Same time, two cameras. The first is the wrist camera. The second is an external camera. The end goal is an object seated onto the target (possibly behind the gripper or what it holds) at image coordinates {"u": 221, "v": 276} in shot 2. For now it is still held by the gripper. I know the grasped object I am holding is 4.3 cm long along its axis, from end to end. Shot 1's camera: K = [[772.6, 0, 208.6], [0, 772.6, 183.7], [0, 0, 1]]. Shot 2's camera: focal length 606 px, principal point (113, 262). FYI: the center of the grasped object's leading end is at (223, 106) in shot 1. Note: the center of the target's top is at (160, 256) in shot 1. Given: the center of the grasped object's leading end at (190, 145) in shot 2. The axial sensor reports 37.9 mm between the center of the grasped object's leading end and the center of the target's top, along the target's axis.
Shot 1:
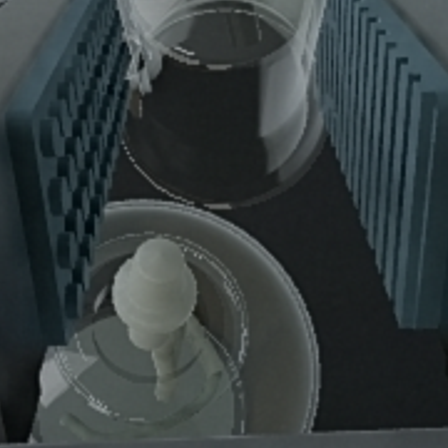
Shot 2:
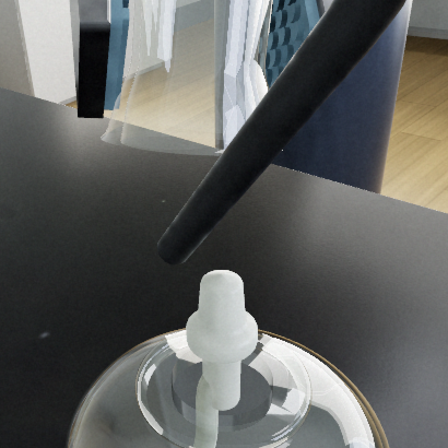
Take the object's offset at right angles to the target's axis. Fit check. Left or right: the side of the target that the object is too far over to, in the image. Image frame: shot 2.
Left
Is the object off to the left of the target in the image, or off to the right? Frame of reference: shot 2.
It's off to the left.
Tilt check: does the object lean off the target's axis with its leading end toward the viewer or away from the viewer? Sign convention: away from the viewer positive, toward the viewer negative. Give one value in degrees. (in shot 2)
-16
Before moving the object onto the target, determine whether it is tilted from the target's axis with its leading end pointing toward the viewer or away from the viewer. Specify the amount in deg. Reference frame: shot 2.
16° toward
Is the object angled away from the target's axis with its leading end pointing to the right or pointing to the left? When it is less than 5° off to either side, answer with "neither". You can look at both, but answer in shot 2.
Left
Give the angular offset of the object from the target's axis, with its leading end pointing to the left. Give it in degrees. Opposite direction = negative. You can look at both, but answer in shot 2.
+6
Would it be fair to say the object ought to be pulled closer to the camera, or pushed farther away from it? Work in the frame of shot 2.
pushed
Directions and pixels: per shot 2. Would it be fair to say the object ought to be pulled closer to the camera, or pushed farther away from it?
pushed
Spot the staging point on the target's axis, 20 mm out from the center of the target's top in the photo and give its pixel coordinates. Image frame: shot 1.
(168, 205)
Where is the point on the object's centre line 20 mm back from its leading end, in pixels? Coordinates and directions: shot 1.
(222, 51)
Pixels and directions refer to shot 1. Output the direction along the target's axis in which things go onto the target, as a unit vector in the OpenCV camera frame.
[-0.12, 0.52, 0.84]
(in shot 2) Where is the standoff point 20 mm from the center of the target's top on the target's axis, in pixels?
(221, 202)
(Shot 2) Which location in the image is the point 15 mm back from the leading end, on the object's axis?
(197, 63)
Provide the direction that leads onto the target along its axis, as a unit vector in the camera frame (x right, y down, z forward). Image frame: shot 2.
[0.10, 0.83, 0.55]
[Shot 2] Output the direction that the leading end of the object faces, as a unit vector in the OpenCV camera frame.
[-0.05, 0.95, 0.31]
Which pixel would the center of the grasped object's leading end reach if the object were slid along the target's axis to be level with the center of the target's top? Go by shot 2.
(194, 301)
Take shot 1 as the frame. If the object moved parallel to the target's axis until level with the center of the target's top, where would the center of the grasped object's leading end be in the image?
(198, 219)
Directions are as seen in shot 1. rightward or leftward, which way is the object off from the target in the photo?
rightward
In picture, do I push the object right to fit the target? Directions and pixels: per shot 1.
No
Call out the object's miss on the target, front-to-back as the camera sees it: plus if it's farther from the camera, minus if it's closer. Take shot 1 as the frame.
+9.8 mm
